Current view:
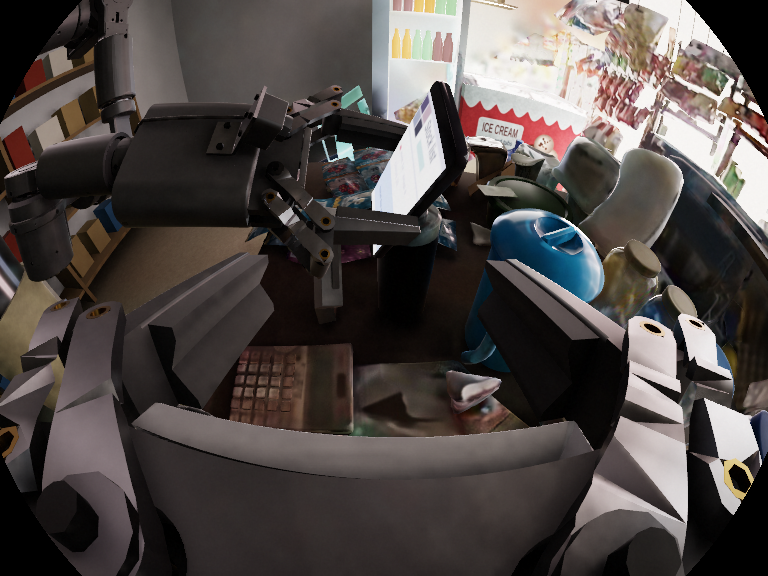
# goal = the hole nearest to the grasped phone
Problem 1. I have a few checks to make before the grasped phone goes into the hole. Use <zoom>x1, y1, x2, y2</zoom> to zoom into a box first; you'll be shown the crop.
<zoom>300, 70, 550, 320</zoom>
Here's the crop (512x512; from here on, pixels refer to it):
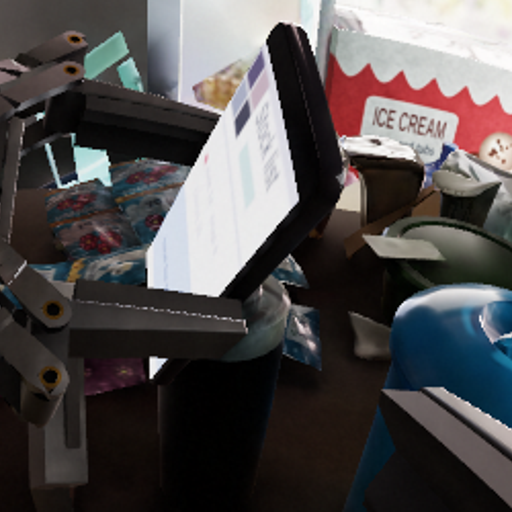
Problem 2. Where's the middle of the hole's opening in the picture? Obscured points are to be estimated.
[71, 389]
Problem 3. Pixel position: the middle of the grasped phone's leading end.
[154, 319]
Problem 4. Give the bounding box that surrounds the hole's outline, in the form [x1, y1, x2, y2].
[62, 332, 81, 449]
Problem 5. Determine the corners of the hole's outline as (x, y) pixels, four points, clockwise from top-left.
[62, 332], [77, 333], [81, 449], [64, 449]
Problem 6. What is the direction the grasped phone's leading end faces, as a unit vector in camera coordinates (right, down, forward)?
[-0.30, 0.23, 0.92]
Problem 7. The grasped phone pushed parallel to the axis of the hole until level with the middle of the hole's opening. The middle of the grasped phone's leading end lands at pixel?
[89, 371]
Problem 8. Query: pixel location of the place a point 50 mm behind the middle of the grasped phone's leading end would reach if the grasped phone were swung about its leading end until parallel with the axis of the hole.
[203, 280]
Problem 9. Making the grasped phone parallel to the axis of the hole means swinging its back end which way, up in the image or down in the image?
Down
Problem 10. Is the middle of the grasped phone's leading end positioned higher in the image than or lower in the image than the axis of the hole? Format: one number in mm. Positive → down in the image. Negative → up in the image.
-13
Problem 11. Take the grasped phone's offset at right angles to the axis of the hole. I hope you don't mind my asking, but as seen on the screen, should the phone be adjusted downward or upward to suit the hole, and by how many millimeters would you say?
Downward, 13 mm
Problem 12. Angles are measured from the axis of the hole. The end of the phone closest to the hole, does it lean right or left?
It leans right.
